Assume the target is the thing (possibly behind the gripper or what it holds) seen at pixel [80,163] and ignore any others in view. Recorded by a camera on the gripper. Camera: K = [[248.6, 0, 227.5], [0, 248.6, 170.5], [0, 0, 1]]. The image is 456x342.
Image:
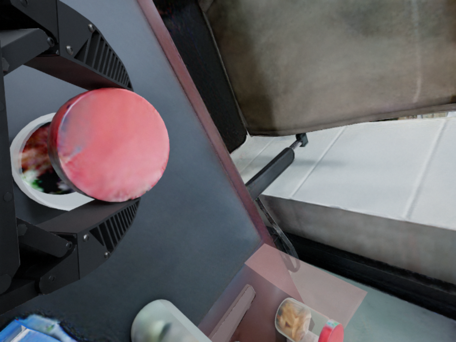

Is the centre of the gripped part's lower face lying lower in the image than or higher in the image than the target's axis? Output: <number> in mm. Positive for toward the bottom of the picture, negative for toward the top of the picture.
-11.0
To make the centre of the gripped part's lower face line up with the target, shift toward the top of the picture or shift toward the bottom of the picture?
down
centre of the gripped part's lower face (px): (111, 146)
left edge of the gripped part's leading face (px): (46, 146)
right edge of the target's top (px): (130, 161)
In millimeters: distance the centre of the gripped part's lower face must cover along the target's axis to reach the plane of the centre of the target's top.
Can't tell exactly from nearly end-on: roughly 0 to 14 mm. A side view would settle it.
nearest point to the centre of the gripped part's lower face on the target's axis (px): (84, 163)
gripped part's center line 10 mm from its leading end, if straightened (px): (116, 146)
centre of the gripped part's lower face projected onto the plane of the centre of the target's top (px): (107, 146)
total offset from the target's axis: 19.7 mm
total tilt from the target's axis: 8°
